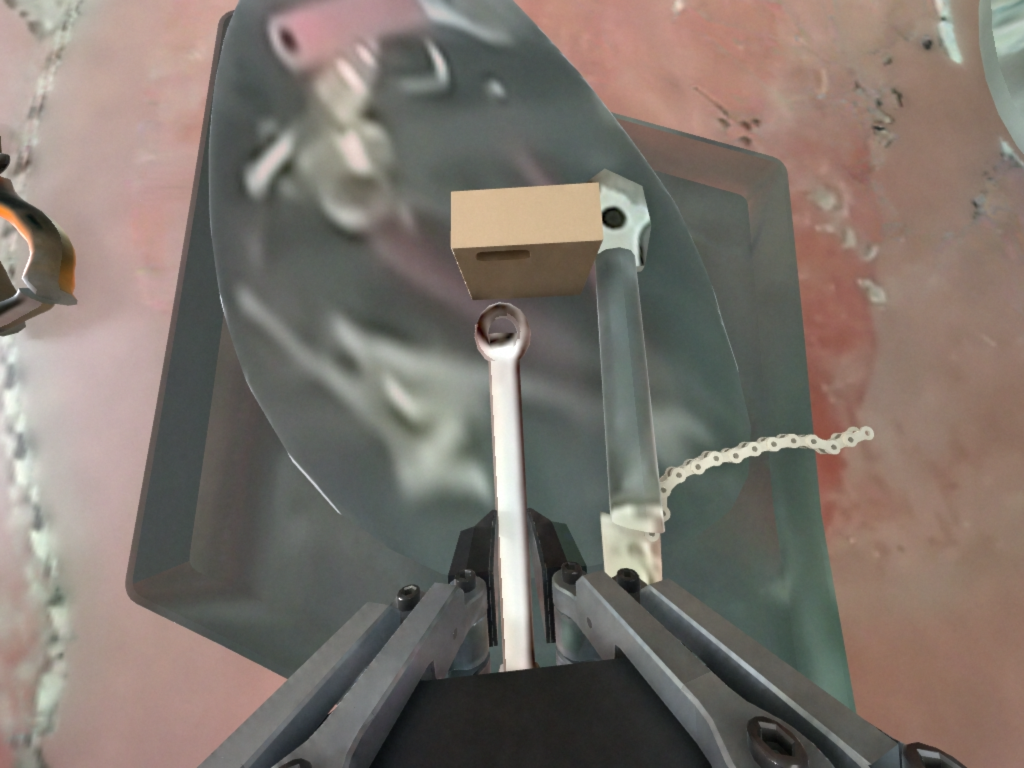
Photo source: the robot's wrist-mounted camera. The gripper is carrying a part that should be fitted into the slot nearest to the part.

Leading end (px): [500, 302]
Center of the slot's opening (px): [503, 255]
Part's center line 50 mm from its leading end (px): [505, 409]
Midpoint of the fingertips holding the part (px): [511, 514]
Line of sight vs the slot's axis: 57°
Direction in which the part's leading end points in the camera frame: [-0.05, -1.00, 0.01]
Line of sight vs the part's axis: 74°
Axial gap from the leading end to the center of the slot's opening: 25.9 mm
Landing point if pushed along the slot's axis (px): [499, 251]
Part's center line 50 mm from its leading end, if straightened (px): [503, 409]

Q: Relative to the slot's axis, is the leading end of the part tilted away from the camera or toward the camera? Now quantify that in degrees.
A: Toward, 9°

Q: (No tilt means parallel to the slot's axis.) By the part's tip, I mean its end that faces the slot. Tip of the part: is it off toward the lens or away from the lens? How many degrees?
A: Toward the lens, 9°

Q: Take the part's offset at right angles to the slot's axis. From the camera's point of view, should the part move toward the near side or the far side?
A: Toward the far side.

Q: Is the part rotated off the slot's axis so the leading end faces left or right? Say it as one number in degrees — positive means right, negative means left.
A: -1

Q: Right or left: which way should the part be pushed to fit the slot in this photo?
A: It should be pushed to the right.

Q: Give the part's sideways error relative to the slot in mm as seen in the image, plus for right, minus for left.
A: -1.8 mm
